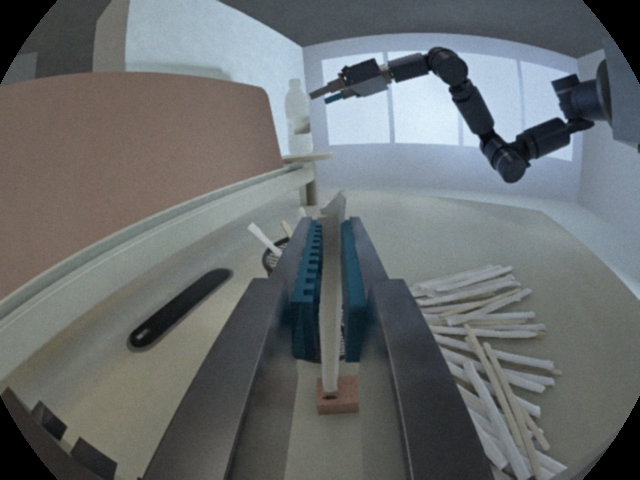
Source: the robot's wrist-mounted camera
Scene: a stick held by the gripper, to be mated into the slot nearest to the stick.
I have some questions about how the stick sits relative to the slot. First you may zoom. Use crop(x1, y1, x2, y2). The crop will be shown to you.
crop(290, 340, 390, 440)
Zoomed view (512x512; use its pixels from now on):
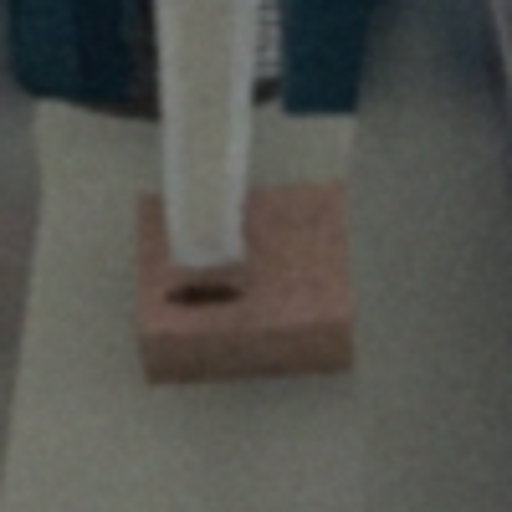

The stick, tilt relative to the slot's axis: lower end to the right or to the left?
Left

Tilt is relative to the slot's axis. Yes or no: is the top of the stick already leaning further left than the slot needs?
no

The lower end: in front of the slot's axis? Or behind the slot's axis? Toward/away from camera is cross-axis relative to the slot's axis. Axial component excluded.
Behind

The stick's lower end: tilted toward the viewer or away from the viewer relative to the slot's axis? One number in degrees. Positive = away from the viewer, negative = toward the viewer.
10

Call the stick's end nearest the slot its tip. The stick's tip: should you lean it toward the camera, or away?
toward

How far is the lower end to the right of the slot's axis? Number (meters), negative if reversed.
0.0010
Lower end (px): [206, 261]
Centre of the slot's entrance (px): [203, 295]
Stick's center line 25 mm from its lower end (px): [207, 192]
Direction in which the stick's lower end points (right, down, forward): [0.03, 0.84, 0.54]
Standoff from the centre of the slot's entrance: 0.0024 m
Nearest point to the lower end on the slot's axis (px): [202, 287]
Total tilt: 10 deg
